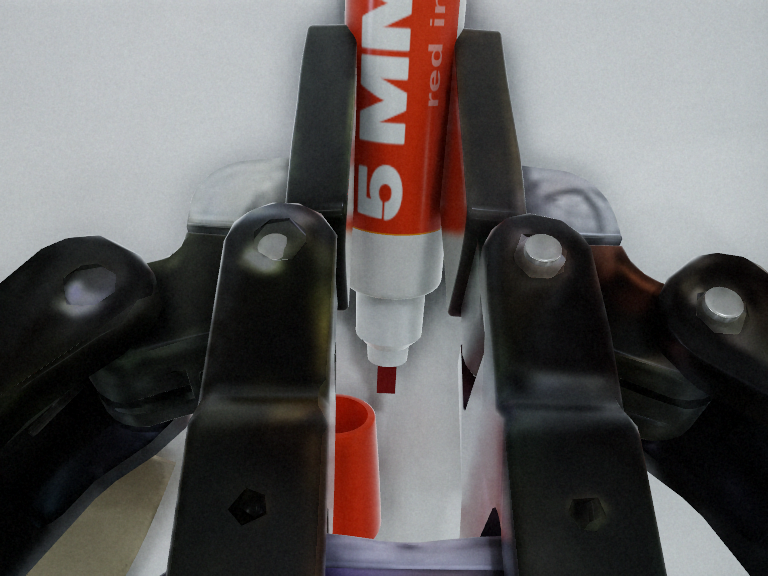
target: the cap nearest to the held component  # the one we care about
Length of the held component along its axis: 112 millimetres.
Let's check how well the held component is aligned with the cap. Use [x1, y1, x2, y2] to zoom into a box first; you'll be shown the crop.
[240, 210, 520, 490]
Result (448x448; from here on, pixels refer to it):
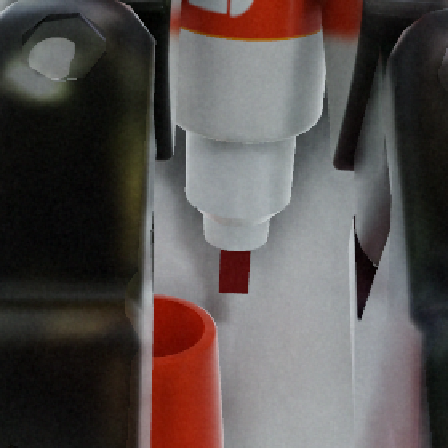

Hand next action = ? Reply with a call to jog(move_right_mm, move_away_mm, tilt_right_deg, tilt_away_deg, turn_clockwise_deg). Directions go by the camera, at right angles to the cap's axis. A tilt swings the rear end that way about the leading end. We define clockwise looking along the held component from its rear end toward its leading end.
jog(-9.0, -1.7, 0, 0, 0)

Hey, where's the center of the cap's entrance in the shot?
[149, 326]

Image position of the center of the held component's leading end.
[233, 286]

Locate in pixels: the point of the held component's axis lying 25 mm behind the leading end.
[244, 71]

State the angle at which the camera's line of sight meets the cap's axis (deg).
58°

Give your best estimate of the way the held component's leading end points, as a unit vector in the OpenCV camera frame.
[-0.04, 0.92, 0.39]

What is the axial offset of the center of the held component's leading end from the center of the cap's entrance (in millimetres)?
4 mm

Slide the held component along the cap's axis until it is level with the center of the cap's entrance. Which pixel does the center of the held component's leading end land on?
[231, 320]

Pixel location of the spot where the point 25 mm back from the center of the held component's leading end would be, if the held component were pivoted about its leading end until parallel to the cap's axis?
[242, 70]
